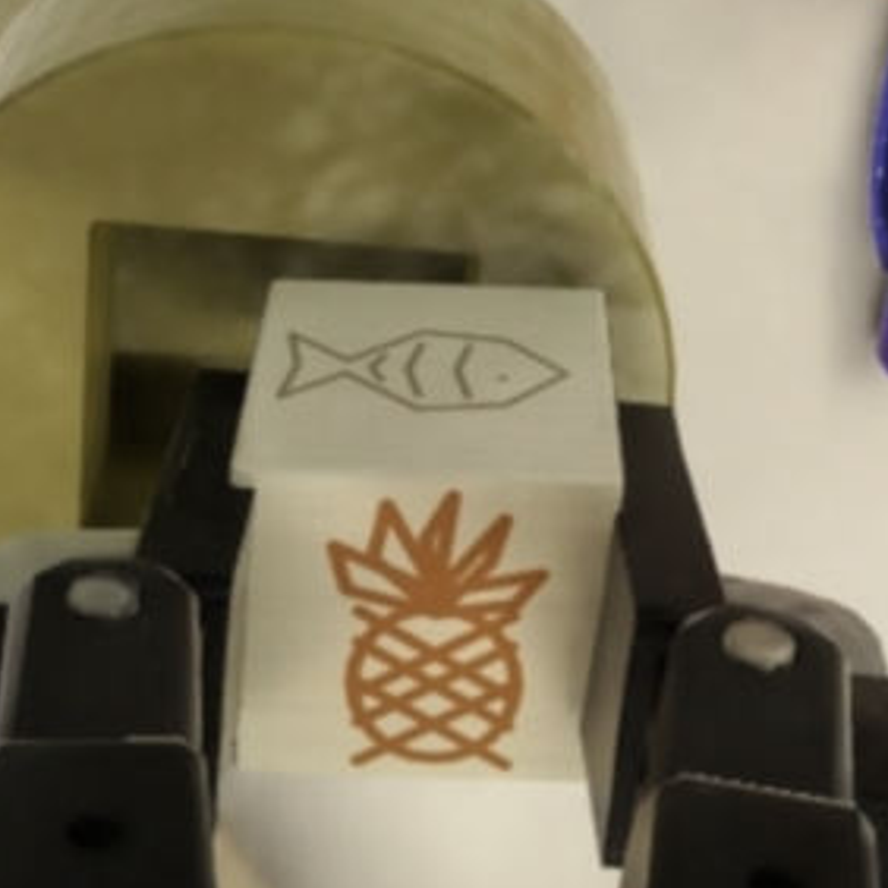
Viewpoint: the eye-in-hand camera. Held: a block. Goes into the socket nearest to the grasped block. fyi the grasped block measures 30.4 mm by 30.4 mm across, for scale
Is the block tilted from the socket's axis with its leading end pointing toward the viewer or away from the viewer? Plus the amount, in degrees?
0°
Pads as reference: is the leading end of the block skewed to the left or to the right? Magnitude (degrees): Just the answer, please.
0°
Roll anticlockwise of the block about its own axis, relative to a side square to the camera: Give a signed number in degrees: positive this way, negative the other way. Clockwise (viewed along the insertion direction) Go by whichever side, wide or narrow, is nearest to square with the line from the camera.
1
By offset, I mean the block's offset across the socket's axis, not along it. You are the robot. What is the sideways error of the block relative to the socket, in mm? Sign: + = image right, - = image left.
+15 mm
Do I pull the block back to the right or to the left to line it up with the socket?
left
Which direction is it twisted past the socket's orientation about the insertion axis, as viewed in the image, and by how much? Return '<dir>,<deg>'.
counterclockwise,4
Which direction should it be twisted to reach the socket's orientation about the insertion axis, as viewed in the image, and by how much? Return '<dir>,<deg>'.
clockwise,4
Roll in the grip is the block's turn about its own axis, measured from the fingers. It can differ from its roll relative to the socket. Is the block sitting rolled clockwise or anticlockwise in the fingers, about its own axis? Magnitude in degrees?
5° anticlockwise
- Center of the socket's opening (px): (273, 403)
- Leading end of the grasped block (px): (433, 424)
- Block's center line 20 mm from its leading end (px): (427, 552)
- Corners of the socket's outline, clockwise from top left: (87, 218), (481, 254), (441, 571), (78, 543)
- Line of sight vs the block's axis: 32°
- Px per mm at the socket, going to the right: 10.7
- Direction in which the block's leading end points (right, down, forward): [-0.02, -0.43, 0.90]
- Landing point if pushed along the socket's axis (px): (433, 406)
